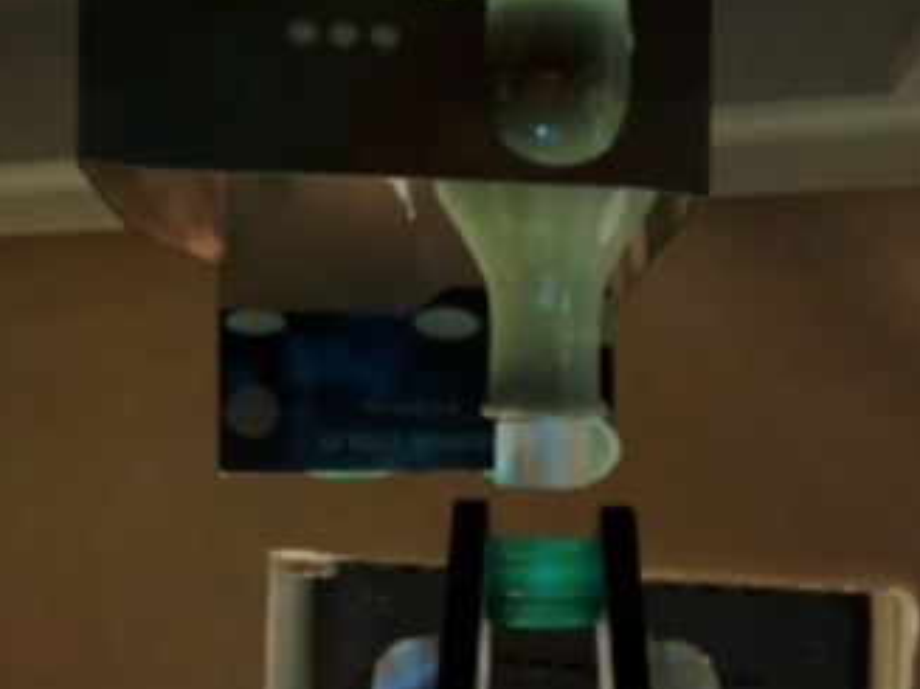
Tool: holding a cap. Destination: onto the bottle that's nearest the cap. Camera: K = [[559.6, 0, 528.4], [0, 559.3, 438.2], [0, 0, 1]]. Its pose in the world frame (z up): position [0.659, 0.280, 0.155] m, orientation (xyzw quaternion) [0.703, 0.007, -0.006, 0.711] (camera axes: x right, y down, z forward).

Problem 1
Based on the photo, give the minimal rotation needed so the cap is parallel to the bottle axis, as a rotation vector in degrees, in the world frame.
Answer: [11, 0, 0]
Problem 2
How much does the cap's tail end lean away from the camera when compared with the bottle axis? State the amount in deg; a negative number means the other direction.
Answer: -11
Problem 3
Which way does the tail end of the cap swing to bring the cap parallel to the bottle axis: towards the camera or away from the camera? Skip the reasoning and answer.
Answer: away
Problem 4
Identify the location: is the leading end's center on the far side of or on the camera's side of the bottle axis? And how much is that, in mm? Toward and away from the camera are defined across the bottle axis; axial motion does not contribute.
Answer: Can't tell exactly from this view: somewhere between 15.0 mm to the camera's side and 12.0 mm to the far side. I'd look again from closer, or from another side.
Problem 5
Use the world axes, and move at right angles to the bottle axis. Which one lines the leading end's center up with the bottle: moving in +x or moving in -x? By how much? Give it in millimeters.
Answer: -x, 0.4 mm
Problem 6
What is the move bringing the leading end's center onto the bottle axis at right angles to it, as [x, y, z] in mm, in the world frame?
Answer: [-0.4, 0.0, 0.0]
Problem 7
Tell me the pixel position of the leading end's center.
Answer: (543,537)
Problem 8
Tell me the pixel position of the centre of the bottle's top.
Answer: (542,483)
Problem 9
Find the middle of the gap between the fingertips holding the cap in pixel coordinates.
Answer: (543,518)
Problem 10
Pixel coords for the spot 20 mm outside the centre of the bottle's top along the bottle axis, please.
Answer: (540,577)
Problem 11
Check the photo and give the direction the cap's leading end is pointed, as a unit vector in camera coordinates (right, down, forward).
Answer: [0.01, -0.98, 0.19]
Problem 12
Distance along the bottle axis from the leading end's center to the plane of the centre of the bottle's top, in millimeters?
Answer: 11.6 mm
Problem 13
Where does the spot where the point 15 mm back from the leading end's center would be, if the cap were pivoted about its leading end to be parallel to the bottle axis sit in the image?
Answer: (541,607)
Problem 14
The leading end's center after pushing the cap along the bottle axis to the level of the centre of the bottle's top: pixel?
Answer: (544,483)
